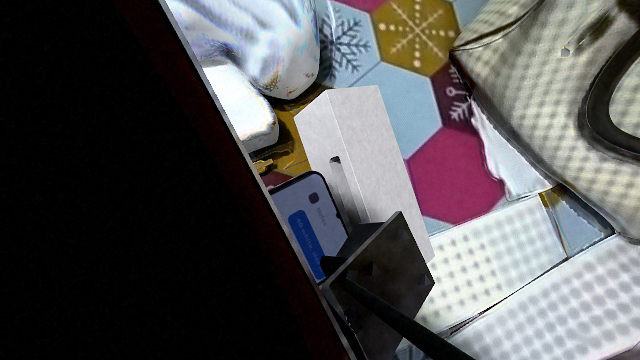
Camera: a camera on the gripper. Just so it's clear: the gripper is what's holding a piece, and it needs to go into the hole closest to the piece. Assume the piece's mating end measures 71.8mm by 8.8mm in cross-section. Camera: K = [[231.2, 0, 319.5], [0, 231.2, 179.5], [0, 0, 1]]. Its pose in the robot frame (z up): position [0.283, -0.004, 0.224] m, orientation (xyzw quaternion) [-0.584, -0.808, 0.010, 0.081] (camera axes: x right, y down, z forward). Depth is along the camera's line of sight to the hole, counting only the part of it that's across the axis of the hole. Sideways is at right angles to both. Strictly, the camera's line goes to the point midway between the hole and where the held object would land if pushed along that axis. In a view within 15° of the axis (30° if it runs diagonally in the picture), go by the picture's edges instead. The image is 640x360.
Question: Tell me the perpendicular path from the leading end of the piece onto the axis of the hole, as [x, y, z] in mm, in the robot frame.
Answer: [-1.4, 2.4, 5.6]

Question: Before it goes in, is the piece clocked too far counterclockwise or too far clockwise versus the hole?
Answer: clockwise

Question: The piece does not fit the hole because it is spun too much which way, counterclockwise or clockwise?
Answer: clockwise

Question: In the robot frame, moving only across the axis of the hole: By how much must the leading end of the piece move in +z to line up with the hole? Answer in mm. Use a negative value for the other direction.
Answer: 5.6

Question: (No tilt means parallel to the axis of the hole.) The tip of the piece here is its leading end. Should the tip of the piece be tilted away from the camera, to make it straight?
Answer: Yes

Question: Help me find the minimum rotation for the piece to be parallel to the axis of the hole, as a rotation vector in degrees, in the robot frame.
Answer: [-10, -11, -5]

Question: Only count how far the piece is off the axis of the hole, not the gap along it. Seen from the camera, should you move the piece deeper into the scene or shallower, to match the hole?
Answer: Shallower

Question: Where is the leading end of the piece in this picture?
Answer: (338, 213)

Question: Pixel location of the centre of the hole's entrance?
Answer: (350, 209)

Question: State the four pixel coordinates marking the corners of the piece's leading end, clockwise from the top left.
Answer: (318, 172), (323, 172), (358, 253), (352, 249)

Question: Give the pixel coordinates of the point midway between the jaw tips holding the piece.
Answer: (263, 254)

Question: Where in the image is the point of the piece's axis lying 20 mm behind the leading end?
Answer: (314, 227)

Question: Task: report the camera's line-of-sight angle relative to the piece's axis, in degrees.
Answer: 70

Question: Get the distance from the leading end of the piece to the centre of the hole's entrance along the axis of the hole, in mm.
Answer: 6.3

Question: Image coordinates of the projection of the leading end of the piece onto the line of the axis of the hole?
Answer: (344, 212)

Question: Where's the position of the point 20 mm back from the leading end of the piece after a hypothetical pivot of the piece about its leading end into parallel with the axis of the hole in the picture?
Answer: (316, 224)

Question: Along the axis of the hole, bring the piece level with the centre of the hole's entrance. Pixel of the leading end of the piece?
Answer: (345, 209)
